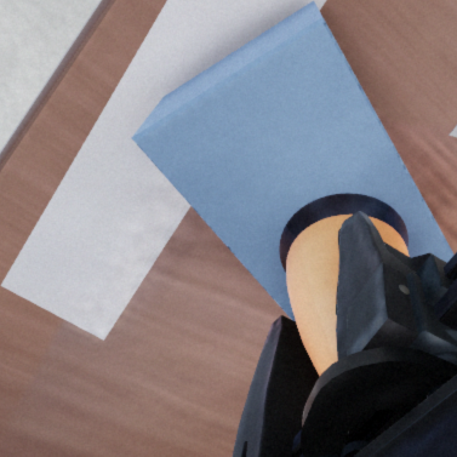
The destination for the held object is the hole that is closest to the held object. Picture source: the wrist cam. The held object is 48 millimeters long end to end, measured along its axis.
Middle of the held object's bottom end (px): [347, 263]
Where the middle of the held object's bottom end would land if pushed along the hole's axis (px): [346, 259]
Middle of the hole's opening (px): [344, 249]
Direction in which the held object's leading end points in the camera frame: [-0.10, -0.51, 0.86]

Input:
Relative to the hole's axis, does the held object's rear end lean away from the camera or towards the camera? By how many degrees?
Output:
1° away

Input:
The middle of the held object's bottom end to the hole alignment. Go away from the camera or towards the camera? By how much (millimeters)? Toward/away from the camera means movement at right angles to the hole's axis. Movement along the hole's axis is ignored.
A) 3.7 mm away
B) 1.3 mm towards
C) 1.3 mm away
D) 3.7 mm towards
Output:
D
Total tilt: 1°
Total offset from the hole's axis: 3.7 mm
